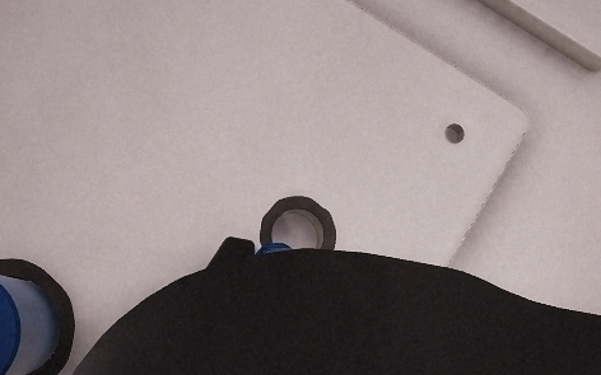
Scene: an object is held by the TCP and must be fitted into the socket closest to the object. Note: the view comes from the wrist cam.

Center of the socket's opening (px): (298, 234)
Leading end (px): (275, 267)
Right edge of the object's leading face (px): (301, 267)
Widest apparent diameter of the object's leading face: 51 px
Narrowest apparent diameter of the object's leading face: 50 px
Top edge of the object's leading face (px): (276, 241)
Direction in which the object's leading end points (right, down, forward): [-0.07, -0.06, 1.00]

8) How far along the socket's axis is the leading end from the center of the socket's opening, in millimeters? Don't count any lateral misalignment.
Unclear when looking along the axis: roughly 0 to 8 mm. A look from the side would settle it.
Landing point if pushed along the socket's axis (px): (274, 267)

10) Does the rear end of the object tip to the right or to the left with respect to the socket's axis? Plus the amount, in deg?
Can't tell exactly from this view: somewhere between 32° left and 12° right. A closer look or another angle would help.

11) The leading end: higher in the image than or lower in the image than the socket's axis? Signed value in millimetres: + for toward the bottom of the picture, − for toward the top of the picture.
5.4

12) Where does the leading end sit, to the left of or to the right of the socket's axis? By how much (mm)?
Left, 3.9 mm

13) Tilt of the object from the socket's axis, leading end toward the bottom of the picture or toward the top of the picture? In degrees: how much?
Unclear from this view: somewhere between 25° up and 19° down. A closer look or another angle would help.
